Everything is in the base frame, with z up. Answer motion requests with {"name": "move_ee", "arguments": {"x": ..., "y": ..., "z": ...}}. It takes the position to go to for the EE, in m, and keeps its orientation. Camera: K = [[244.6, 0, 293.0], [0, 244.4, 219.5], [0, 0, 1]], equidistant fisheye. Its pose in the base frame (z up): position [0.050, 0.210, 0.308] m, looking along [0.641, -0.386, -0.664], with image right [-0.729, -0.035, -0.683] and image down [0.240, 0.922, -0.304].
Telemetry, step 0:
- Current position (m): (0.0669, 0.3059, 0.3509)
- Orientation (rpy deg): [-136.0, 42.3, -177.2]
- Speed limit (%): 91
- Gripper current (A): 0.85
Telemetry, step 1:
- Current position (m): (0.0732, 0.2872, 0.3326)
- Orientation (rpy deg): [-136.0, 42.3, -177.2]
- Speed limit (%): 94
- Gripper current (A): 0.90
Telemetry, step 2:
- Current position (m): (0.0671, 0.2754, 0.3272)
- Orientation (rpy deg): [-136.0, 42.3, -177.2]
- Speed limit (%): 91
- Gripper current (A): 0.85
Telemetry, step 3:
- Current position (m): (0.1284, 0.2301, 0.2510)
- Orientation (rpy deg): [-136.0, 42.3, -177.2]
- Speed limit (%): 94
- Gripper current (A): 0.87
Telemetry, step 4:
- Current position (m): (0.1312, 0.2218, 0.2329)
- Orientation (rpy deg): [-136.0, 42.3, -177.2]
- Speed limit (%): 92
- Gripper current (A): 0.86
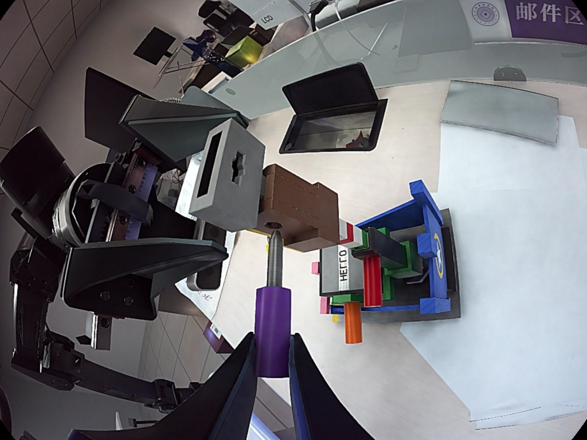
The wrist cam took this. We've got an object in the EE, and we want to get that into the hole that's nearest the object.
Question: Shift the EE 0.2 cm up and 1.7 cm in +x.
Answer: {"name": "move_ee", "arguments": {"x": 0.1482, "y": 0.2218, "z": 0.2349}}
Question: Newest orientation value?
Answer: [-136.0, 42.3, -177.2]
